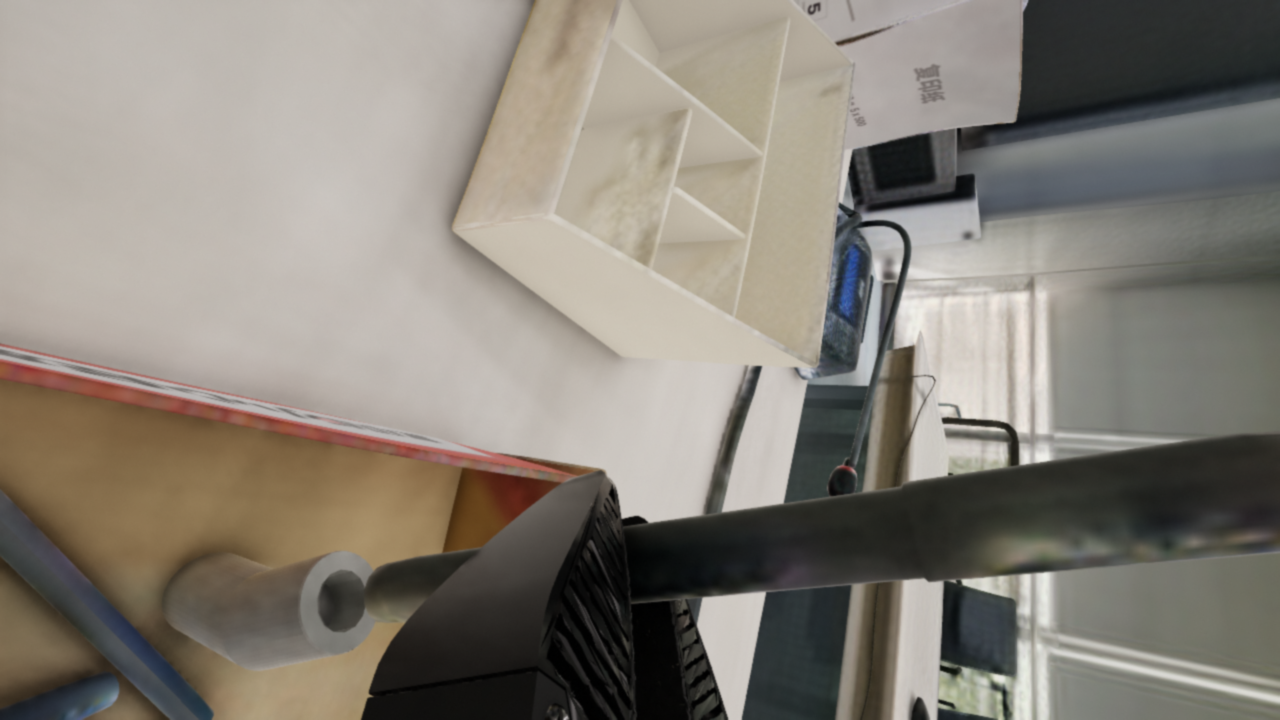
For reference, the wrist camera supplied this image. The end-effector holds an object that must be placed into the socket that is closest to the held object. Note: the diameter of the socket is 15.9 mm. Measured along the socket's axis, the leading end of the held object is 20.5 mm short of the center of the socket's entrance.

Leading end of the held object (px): (382, 593)
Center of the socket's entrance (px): (343, 600)
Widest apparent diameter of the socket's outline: 63 px
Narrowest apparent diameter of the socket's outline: 48 px
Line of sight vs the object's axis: 41°
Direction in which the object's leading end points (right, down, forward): [-0.89, 0.24, 0.39]
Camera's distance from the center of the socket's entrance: 18.6 cm
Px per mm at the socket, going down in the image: 3.9
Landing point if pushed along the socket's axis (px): (320, 608)
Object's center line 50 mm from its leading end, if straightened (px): (559, 550)
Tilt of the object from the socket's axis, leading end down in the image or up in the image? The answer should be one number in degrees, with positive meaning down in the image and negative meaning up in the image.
-5
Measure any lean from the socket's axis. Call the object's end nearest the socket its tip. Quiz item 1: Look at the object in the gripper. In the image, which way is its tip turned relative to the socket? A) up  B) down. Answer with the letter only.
A
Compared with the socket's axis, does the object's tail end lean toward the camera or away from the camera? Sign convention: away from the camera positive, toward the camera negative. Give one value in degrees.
-4
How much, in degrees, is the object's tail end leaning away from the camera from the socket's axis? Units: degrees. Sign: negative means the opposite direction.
-4
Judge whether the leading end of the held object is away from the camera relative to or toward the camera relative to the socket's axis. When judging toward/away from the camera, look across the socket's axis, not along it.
Toward
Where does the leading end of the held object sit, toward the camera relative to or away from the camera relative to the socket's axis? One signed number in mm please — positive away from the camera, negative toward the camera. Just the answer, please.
-7.0
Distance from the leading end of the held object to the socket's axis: 7.0 mm
